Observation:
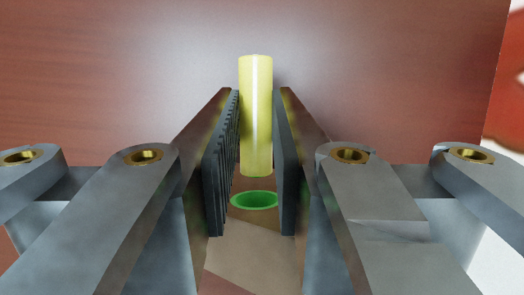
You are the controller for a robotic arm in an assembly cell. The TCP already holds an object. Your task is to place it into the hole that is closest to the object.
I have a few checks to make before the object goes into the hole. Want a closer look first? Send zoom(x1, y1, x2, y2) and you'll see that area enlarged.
zoom(160, 50, 360, 250)
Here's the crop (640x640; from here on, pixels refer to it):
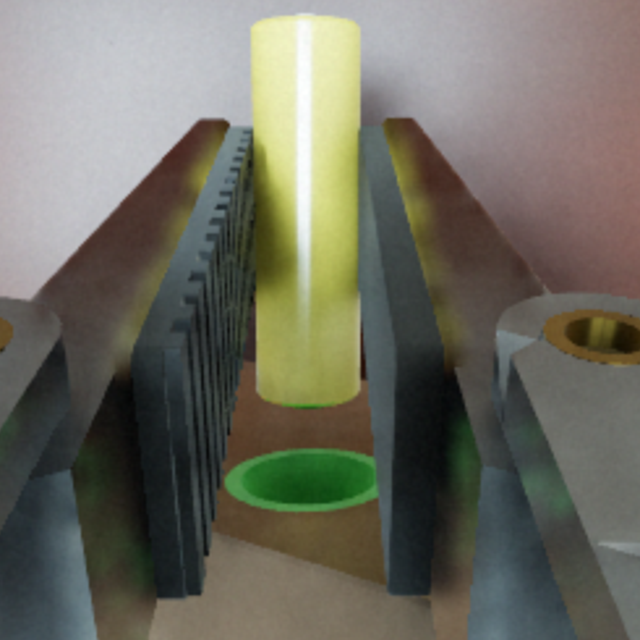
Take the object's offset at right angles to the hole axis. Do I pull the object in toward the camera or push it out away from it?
Pull it in toward the camera, 9.3 mm.
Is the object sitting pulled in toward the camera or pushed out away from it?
Pushed out away from the camera, 9.3 mm.
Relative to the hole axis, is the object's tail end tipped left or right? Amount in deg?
1° right
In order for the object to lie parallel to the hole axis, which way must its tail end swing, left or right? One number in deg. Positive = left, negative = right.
1
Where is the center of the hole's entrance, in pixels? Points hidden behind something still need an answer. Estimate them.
[309, 477]
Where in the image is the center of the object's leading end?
[308, 404]
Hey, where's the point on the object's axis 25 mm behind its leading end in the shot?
[307, 220]
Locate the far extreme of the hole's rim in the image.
[308, 453]
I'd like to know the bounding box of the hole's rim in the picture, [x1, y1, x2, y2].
[241, 453, 377, 504]
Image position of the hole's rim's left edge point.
[240, 479]
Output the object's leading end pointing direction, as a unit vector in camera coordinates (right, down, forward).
[0.00, 0.98, 0.17]
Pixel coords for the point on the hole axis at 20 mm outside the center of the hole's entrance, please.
[305, 323]
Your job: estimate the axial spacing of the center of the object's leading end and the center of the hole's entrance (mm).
6.9
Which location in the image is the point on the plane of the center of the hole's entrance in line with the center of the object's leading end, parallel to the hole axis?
[309, 452]
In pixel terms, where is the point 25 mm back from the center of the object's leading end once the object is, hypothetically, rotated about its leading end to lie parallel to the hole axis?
[303, 220]
